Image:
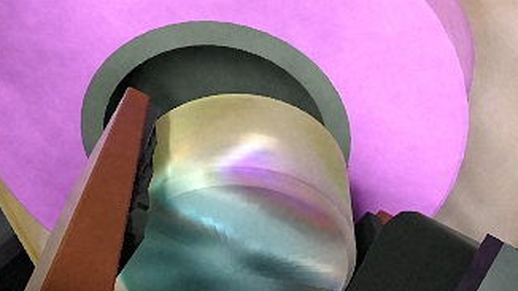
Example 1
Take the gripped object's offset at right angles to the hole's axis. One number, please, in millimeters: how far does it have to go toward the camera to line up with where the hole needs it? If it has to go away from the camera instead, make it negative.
+4 mm
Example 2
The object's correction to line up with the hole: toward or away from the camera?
Toward
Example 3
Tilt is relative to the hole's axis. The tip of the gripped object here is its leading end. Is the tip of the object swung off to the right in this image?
No.
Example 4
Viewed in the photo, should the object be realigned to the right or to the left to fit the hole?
Left
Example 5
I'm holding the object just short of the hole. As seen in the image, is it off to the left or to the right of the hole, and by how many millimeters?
To the right, 6 mm
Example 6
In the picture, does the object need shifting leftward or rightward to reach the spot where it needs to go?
It needs shifting leftward.
